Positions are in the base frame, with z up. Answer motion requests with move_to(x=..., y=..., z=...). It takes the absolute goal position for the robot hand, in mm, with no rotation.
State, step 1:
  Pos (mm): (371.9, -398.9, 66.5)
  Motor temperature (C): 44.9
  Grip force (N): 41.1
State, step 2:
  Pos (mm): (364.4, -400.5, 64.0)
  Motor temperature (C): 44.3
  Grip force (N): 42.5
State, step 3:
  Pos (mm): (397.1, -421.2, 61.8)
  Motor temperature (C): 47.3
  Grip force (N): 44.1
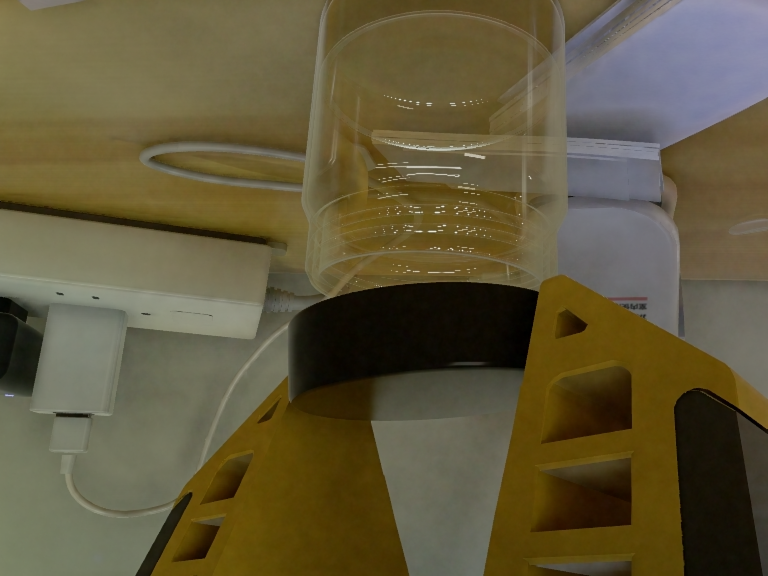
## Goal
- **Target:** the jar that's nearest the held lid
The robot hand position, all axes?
(397.1, -421.2, 61.8)

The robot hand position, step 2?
(364.4, -400.5, 64.0)
